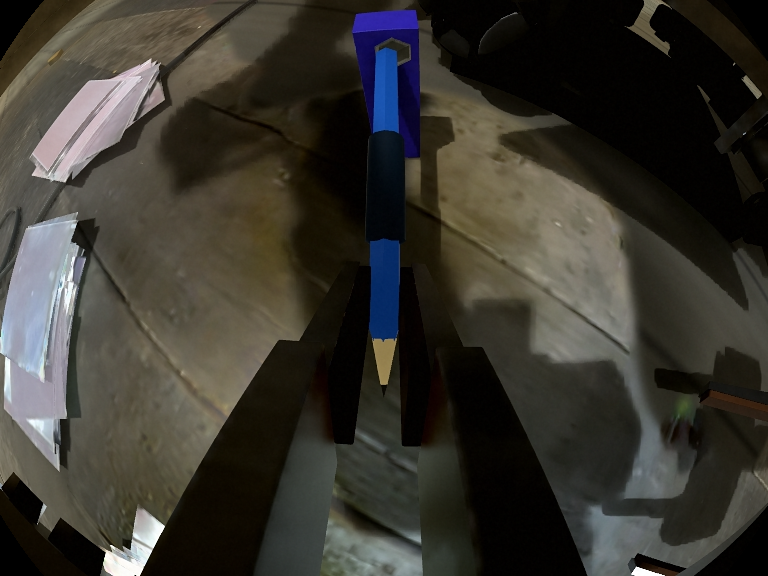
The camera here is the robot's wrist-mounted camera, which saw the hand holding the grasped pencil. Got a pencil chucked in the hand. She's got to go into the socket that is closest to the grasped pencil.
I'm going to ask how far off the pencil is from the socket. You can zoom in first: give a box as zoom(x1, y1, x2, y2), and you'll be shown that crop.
zoom(330, 10, 430, 110)
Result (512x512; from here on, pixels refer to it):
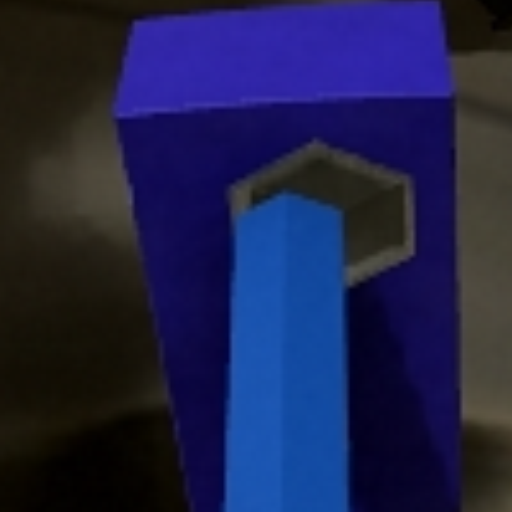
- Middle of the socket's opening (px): [322, 220]
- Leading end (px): [290, 234]
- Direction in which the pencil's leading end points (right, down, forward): [0.01, -0.99, 0.13]
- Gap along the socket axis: 1 mm
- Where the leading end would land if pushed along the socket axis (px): [291, 226]
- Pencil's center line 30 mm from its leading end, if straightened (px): [285, 452]
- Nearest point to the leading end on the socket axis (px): [322, 228]
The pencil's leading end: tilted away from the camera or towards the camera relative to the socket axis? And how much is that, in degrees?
Towards, 8.6 degrees
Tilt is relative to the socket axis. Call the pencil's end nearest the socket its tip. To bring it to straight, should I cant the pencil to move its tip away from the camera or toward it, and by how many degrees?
Tip away from the camera, 8.6°
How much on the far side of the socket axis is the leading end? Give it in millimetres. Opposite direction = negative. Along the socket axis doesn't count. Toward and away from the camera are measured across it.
1
